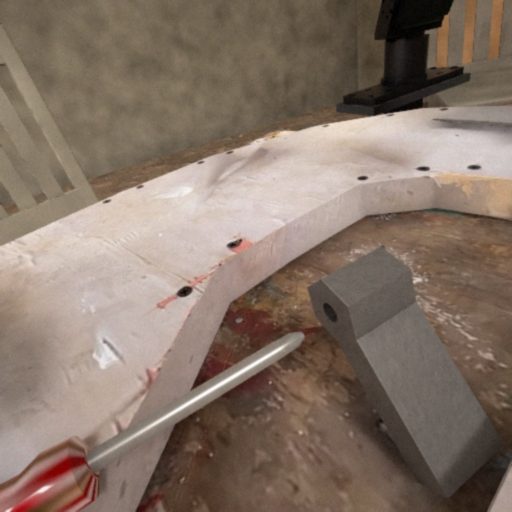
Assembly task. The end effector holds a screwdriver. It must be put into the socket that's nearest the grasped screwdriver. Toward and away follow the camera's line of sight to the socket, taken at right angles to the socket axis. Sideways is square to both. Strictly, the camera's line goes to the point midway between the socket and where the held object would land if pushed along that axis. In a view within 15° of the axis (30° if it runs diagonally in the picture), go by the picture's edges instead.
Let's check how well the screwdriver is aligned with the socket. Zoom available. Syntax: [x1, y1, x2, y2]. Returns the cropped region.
[240, 260, 370, 390]
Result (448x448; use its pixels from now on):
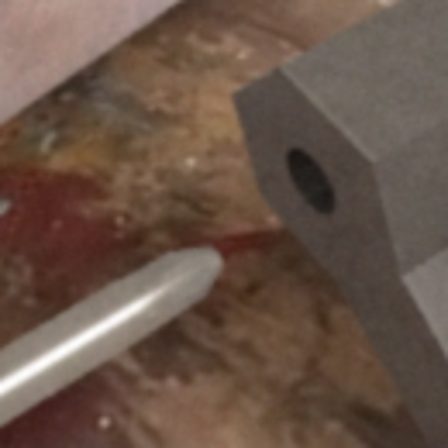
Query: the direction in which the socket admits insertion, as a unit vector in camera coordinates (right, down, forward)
[0.85, -0.41, 0.32]
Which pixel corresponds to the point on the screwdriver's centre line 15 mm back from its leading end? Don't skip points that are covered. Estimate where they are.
[90, 332]
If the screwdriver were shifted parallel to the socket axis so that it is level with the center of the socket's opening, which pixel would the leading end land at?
[311, 199]
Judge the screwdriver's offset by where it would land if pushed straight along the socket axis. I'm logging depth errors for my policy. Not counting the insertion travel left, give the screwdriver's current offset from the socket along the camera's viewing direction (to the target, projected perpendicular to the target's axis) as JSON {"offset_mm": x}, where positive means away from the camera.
{"offset_mm": 2}
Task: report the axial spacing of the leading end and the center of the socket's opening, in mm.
12
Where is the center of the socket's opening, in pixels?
[310, 181]
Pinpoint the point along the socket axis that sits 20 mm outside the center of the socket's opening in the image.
[147, 278]
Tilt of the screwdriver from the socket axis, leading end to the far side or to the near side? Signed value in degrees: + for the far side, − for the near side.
-0.7
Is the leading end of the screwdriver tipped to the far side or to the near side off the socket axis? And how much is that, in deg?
0.7° to the near side
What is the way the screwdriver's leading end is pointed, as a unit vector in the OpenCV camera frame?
[0.85, -0.42, 0.31]
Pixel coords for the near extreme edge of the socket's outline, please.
[324, 172]
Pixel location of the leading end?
[217, 255]
